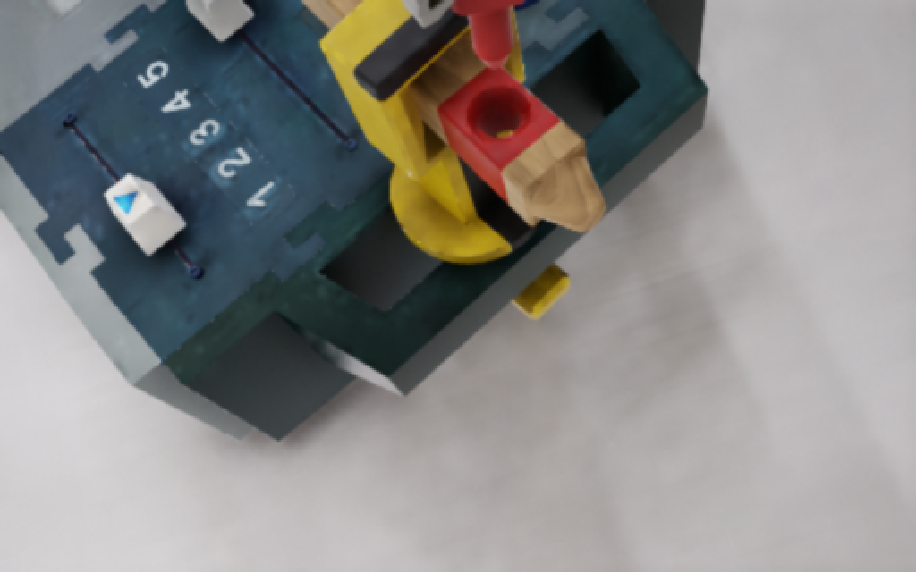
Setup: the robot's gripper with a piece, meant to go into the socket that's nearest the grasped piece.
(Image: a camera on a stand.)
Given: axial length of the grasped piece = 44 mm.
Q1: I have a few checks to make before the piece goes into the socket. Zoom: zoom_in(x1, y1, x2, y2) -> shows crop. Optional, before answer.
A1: zoom_in(390, 0, 640, 250)
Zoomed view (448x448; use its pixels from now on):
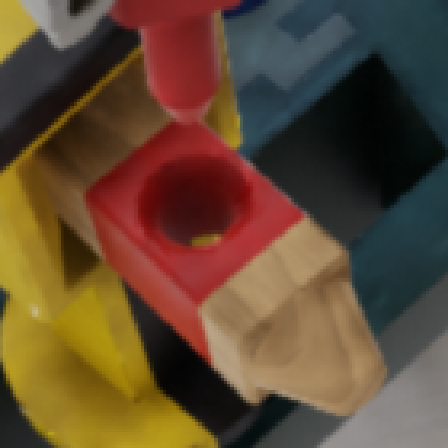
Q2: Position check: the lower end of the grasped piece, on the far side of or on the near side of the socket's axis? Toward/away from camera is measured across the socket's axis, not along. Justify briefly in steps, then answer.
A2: Bottom at [189, 112], socket at [193, 203]
Gap along the axis ≈ 19.9 mm
Pushed straight in, it lands at [212, 220]
Its miss has a component of 20.8 px to the near side
Scale that way ≈ 7.76 px/mm
Offset = 20.8 / 7.76 = 2.7 mm
Final answer: Near side
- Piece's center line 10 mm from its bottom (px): [180, 44]
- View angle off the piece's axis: 38 deg
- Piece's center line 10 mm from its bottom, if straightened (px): [175, 48]
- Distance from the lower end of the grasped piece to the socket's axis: 3.1 mm
